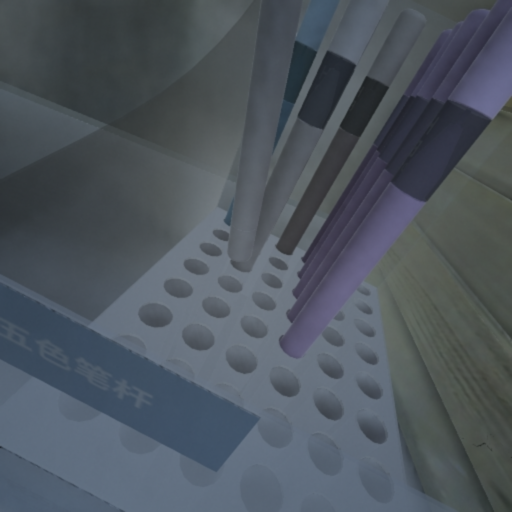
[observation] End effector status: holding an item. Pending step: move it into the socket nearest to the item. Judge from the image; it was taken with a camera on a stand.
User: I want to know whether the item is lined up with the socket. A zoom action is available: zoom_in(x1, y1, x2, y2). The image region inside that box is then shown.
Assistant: zoom_in(170, 170, 330, 330)
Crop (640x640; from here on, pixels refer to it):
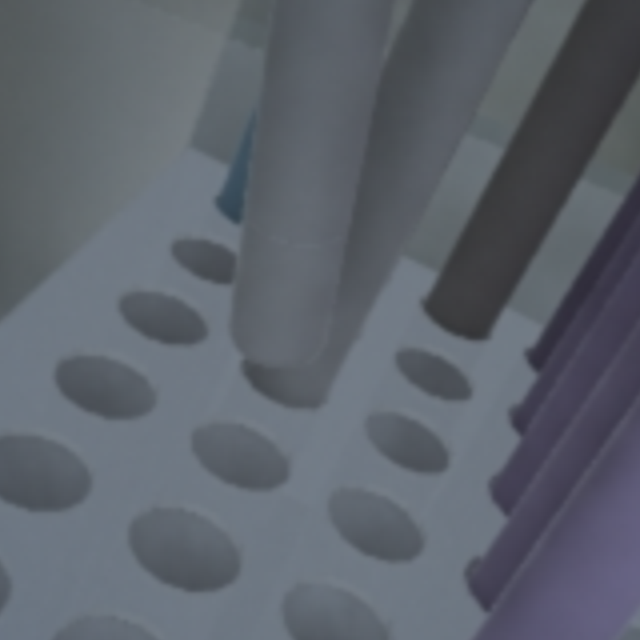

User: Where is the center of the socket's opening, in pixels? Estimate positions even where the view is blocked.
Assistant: (242, 451)

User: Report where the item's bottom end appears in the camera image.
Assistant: (275, 343)

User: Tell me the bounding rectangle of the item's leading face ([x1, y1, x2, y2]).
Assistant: [226, 313, 324, 375]

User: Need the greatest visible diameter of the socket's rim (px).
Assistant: 107 px

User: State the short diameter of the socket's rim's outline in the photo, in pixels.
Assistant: 67 px

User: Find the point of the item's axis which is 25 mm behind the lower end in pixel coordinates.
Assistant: (320, 80)

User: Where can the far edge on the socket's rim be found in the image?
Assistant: (255, 421)

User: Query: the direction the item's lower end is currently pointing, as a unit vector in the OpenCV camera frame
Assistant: [-0.17, 0.77, 0.61]

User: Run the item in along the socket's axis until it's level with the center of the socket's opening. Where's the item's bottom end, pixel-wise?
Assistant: (234, 433)

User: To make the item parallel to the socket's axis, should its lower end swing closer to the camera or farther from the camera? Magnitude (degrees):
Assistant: Closer, 6°

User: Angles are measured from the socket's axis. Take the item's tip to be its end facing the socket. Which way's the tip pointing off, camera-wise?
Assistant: Away from the camera.

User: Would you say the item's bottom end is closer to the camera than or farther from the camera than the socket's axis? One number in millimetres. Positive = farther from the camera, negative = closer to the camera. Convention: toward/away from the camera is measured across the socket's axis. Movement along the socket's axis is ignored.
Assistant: 1.9

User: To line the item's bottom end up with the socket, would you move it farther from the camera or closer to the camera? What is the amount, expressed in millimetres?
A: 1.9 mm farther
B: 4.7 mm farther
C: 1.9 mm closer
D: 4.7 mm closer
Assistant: C

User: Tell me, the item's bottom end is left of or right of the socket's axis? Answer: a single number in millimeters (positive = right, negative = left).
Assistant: -1.3

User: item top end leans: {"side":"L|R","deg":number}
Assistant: {"side":"L","deg":12}

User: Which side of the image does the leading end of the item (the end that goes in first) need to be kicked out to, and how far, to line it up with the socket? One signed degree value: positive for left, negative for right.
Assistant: 12°
